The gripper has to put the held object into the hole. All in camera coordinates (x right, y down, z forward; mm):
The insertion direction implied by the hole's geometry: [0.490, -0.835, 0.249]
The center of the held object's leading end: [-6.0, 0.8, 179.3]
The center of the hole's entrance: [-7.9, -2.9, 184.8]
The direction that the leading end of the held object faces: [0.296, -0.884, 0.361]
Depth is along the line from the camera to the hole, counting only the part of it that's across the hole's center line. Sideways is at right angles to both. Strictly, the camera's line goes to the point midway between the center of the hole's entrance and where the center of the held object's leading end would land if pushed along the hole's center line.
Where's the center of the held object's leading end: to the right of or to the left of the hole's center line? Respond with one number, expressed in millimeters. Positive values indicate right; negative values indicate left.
+3.3

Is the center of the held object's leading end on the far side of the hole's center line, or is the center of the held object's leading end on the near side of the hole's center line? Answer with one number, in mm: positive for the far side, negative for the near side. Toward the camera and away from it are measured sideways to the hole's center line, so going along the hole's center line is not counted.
-4.9

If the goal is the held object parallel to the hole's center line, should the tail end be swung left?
yes

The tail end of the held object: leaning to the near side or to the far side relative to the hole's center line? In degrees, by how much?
7.6° to the near side
